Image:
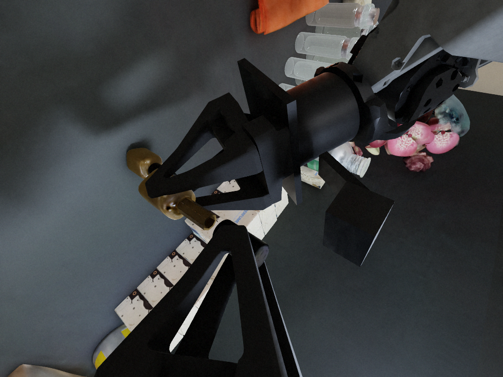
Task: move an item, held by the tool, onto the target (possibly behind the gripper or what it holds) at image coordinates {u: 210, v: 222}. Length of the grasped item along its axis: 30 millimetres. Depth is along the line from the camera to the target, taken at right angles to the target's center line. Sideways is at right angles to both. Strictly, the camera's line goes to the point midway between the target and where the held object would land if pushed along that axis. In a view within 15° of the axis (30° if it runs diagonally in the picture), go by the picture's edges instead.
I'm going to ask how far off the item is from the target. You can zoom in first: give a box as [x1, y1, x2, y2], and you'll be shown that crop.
[170, 170, 280, 280]
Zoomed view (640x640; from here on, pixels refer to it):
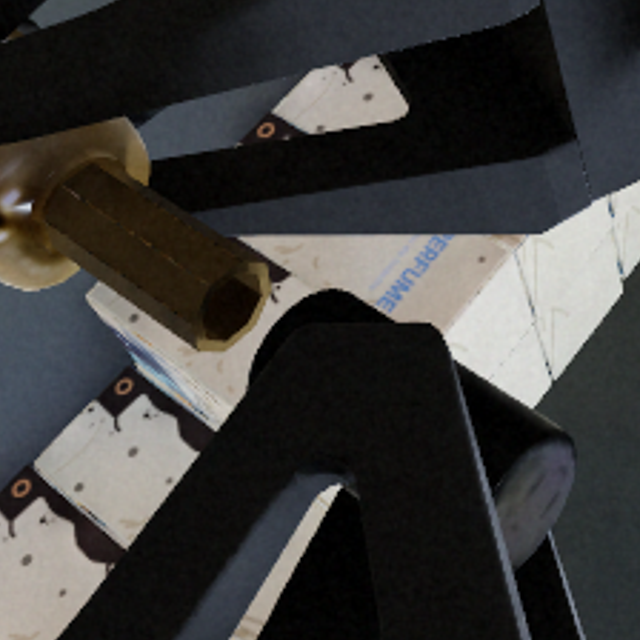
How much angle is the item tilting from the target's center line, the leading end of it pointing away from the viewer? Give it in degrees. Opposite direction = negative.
3
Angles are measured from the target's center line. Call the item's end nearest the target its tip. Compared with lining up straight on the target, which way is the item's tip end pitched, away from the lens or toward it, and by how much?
Away from the lens, 3°
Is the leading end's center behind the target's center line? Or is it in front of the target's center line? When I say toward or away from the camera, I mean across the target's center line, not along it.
in front
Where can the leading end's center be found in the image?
(301, 355)
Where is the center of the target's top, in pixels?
(232, 307)
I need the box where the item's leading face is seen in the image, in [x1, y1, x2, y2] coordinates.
[241, 284, 357, 425]
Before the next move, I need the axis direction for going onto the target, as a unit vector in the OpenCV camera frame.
[-0.77, -0.40, 0.49]
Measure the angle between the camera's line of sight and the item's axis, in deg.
56
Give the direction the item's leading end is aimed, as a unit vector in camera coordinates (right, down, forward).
[-0.75, -0.38, 0.54]
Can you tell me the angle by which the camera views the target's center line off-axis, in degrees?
56
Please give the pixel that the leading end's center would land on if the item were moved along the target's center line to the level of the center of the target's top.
(203, 287)
